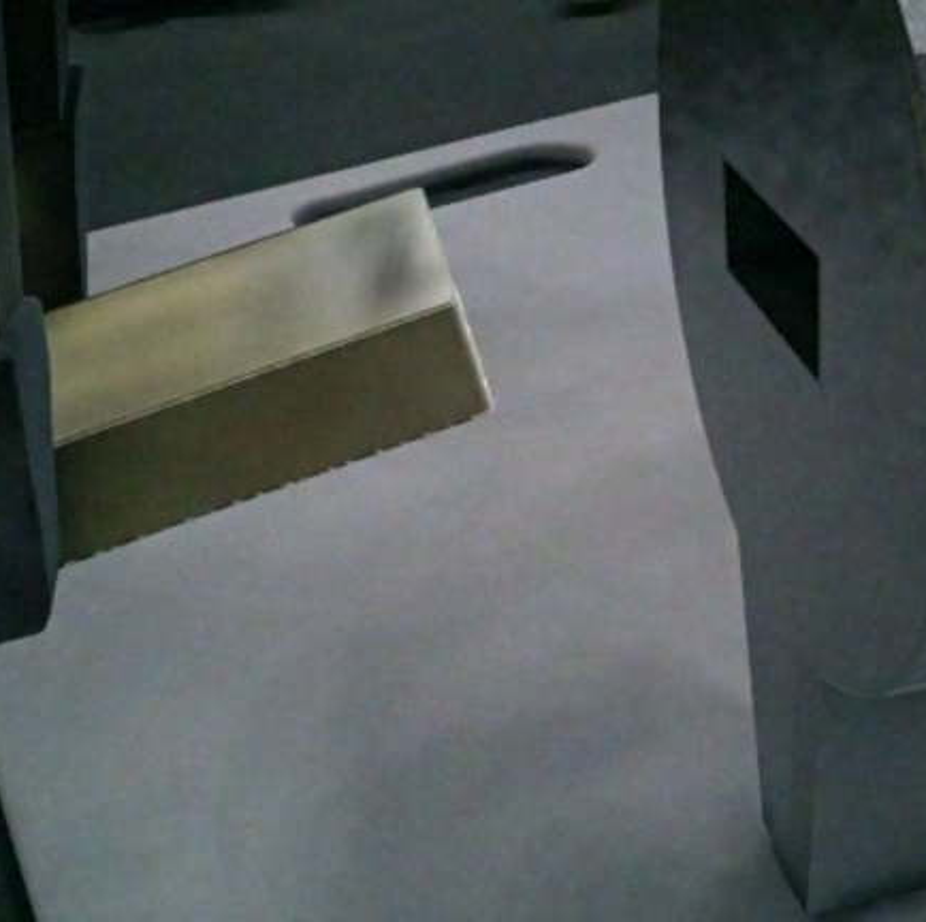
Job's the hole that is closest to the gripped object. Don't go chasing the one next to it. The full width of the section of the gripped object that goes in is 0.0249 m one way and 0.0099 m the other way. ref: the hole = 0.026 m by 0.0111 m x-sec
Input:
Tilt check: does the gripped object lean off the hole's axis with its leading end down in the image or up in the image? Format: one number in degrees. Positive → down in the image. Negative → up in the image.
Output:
-10

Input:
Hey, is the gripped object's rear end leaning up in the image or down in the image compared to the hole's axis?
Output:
down

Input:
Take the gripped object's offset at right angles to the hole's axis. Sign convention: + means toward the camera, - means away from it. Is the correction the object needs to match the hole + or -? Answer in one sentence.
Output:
The correction is -.

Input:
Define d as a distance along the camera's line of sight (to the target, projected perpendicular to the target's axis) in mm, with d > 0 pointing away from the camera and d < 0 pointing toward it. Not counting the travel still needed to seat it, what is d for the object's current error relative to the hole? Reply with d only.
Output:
-8.0

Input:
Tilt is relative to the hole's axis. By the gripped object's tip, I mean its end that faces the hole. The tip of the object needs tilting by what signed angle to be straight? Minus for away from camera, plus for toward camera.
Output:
-5°

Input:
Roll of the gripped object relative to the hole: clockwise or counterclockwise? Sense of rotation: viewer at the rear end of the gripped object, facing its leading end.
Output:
clockwise

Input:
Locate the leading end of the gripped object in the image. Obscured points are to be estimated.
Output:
(457, 290)

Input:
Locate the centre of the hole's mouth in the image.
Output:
(768, 263)

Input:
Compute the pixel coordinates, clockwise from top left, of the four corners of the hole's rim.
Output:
(723, 158), (818, 257), (818, 382), (727, 268)

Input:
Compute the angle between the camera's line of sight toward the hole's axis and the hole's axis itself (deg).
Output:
74°

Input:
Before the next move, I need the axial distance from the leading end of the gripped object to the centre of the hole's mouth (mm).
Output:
28.1 mm

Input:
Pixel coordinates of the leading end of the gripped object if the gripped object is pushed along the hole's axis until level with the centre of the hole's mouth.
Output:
(792, 237)

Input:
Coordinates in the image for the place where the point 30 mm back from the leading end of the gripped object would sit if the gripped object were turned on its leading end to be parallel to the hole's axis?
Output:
(79, 350)
